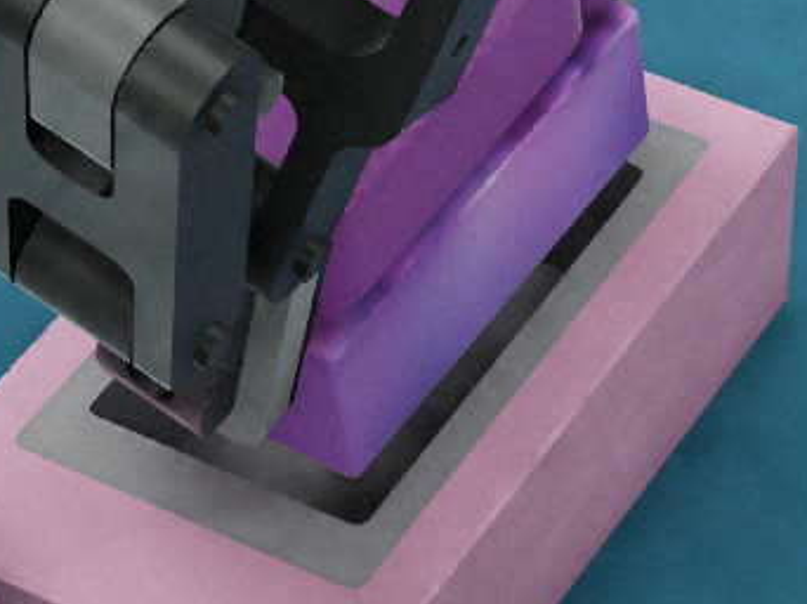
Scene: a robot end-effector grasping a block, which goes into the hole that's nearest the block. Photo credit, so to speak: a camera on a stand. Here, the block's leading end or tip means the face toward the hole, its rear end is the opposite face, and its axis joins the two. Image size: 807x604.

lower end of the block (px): (401, 255)
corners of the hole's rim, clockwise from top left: (388, 72), (650, 171), (361, 528), (84, 411)
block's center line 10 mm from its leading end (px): (392, 196)
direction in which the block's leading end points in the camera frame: [0.11, 0.68, 0.73]
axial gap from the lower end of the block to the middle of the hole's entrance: 5 mm
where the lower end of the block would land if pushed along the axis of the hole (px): (402, 285)
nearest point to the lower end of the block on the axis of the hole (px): (375, 257)

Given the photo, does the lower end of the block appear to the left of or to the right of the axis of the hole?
right

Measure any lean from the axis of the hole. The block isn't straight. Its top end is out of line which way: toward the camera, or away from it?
toward

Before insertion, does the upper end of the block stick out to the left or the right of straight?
left

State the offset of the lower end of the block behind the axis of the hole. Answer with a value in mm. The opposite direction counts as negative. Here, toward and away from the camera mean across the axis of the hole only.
0

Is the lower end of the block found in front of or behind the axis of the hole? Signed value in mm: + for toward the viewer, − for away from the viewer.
0

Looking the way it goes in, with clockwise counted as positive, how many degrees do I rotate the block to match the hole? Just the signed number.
-5

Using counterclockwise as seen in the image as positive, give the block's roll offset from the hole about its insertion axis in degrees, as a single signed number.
-5
